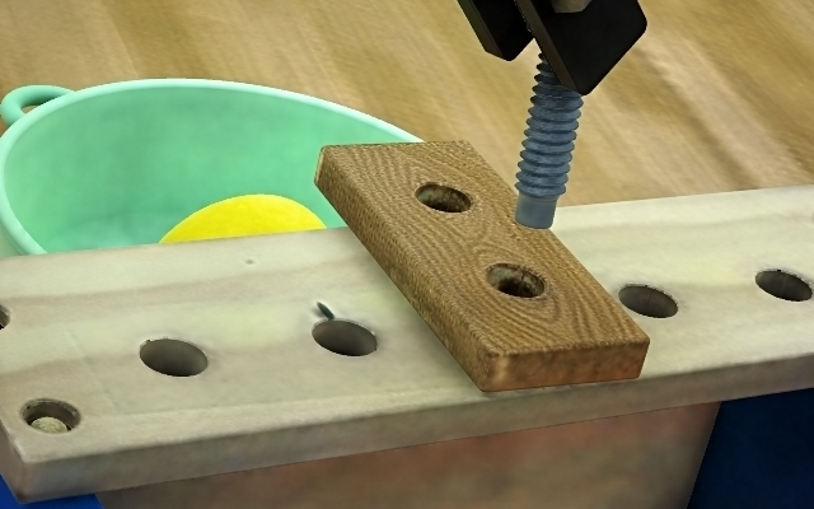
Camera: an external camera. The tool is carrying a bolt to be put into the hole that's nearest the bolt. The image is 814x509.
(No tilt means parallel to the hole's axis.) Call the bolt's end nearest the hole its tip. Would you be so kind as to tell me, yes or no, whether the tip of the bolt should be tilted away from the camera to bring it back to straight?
Yes

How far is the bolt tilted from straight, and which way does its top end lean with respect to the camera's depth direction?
10 degrees, top end away from the camera

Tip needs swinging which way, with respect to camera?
Away from the camera.

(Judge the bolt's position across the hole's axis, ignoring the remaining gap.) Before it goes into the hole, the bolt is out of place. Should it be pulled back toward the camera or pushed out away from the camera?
Pushed out

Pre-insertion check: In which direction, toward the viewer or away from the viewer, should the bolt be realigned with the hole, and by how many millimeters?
Away from the viewer, 2 mm

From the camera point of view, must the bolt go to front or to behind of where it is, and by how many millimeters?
To behind, 2 mm

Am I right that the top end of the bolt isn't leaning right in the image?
Yes
